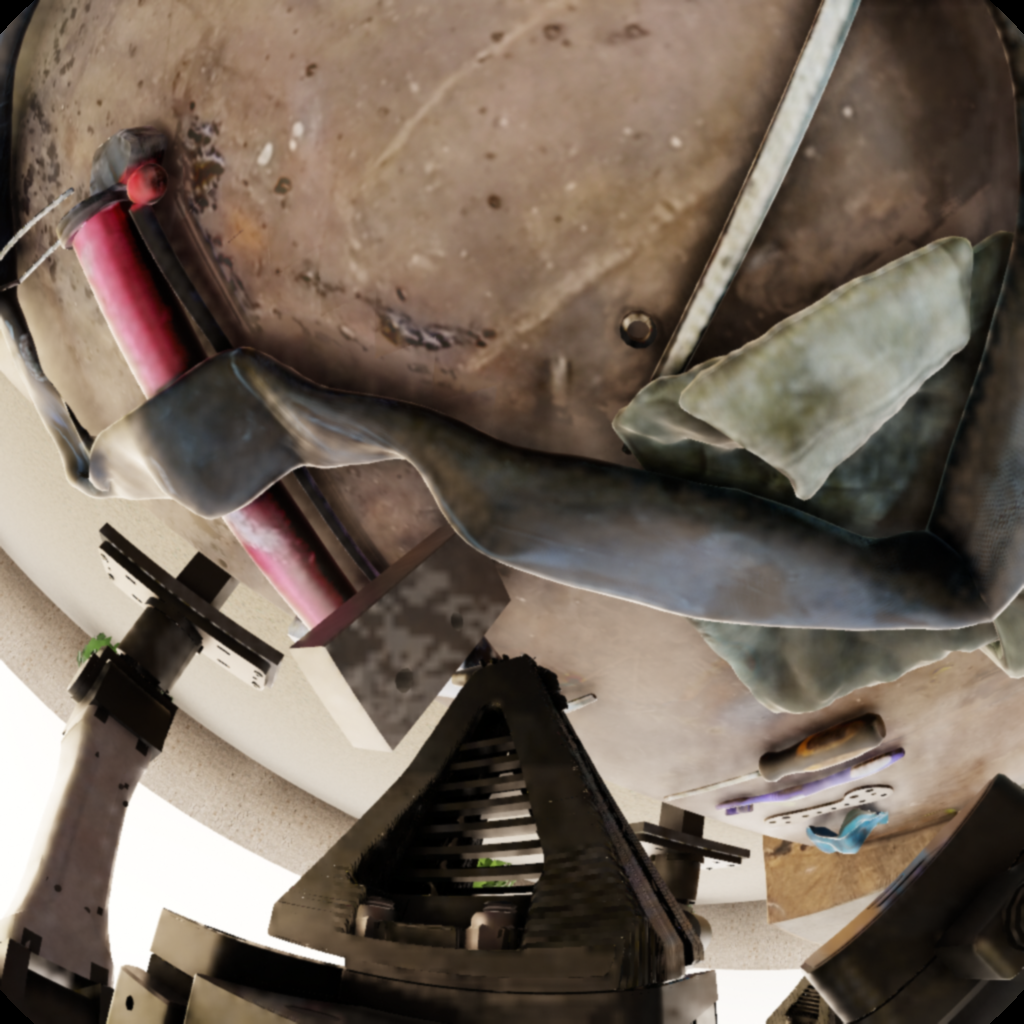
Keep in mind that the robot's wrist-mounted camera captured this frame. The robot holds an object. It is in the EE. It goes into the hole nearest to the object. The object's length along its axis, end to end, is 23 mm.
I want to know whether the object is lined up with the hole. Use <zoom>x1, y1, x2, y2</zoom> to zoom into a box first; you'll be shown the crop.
<zoom>330, 600, 460, 730</zoom>
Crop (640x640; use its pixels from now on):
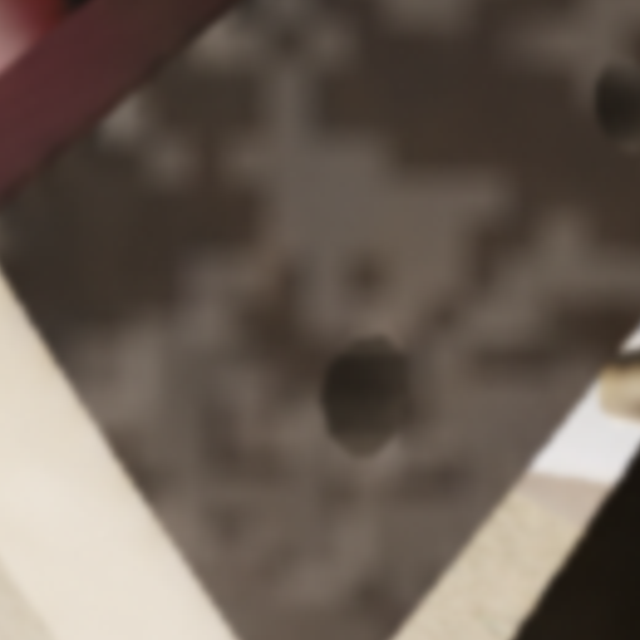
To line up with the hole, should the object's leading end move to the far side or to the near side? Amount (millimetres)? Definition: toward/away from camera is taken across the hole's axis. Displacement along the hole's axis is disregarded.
far side, 3 mm
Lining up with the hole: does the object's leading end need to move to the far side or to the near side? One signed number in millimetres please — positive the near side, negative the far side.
-3
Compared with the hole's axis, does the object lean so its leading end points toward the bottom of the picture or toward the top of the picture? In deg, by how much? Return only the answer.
down, 1°
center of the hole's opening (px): [368, 395]
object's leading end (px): [615, 386]
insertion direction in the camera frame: [-0.83, 0.24, 0.50]
